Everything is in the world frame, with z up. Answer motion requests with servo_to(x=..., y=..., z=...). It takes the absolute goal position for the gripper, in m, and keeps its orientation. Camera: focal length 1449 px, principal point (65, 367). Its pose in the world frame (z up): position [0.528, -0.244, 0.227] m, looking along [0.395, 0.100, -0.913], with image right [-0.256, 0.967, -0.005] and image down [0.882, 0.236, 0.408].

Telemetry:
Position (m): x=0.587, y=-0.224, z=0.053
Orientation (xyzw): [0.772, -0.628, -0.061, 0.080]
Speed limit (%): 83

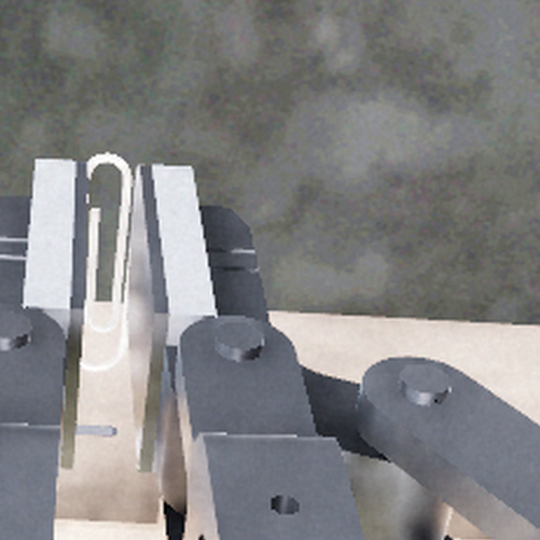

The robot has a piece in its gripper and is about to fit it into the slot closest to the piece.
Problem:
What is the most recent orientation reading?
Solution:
[0.772, -0.628, -0.061, 0.080]

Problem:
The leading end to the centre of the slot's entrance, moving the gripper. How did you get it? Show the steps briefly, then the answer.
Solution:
Now at x=0.587, y=-0.224, z=0.053
Move by x=0.009, y=0.000, z=0.000
x: 0.587 + 0.009 = 0.596
y: -0.224 + 0.000 = -0.224
z: 0.053 + 0.000 = 0.053
Final answer: servo_to(x=0.596, y=-0.224, z=0.053)

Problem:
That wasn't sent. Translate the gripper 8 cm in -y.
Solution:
servo_to(x=0.587, y=-0.304, z=0.053)
